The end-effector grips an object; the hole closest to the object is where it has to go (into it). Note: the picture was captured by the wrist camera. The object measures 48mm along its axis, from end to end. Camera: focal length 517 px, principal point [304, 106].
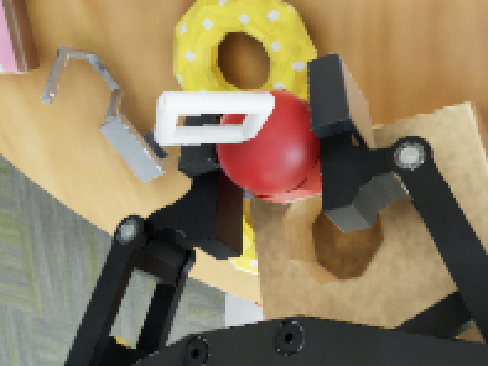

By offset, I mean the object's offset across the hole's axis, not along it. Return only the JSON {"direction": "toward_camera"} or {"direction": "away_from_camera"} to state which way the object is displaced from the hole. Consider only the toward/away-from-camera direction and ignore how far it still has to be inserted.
{"direction": "away_from_camera"}

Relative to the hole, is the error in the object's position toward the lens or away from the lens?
Away from the lens

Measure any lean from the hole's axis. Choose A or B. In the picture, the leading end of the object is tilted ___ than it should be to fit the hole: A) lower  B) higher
B

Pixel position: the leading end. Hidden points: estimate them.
[295, 151]

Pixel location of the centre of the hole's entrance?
[331, 228]

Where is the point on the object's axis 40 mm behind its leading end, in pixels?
[195, 113]

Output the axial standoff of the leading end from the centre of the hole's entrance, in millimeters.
7.5 mm

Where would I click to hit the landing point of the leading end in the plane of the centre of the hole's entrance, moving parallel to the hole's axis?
[306, 158]

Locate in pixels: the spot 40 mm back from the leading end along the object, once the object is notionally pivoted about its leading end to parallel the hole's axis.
[203, 95]
